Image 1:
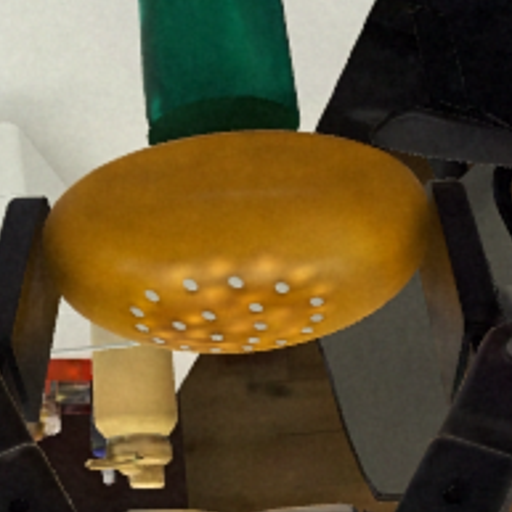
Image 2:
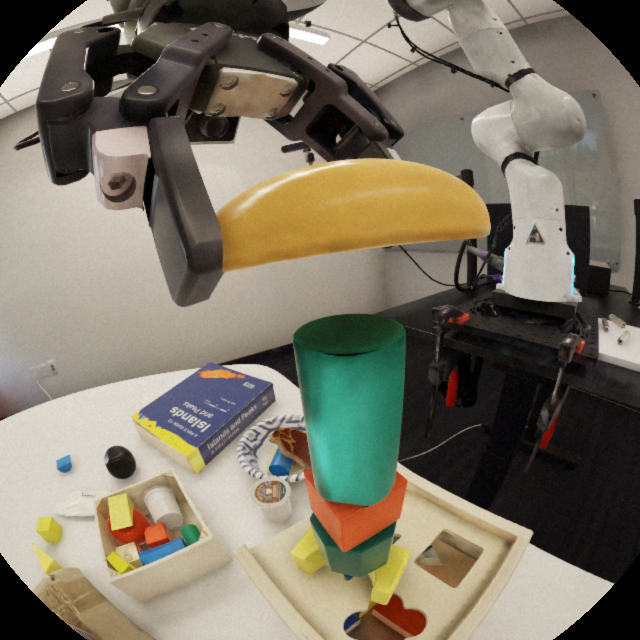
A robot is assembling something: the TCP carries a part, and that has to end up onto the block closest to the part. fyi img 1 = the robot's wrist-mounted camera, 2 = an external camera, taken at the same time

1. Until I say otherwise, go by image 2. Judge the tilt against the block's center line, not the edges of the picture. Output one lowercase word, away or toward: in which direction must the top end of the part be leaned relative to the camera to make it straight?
toward

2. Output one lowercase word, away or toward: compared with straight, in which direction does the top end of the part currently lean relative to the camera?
away

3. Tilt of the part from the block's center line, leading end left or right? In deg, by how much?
4° right

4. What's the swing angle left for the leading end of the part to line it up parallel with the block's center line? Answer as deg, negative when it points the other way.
4
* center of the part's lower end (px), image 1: [236, 229]
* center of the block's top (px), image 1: [224, 135]
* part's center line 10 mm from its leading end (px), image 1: [240, 278]
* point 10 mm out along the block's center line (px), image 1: [229, 181]
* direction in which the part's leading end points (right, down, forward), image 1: [-0.07, -0.80, 0.60]
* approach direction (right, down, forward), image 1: [-0.09, -0.85, 0.53]
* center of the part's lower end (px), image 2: [344, 252]
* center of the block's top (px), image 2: [349, 328]
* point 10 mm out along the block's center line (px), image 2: [346, 291]
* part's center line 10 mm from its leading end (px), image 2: [338, 214]
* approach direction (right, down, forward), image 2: [0.09, 0.95, 0.29]
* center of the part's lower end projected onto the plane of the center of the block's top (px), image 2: [349, 327]
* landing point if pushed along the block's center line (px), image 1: [226, 134]

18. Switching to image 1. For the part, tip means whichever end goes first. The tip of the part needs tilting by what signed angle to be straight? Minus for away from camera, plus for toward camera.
+5°

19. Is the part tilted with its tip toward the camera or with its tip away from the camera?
It's tilted 5° with its tip away from the camera.

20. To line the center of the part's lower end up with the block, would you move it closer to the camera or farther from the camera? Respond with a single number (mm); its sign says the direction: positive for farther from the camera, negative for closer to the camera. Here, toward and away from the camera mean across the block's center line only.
0.1
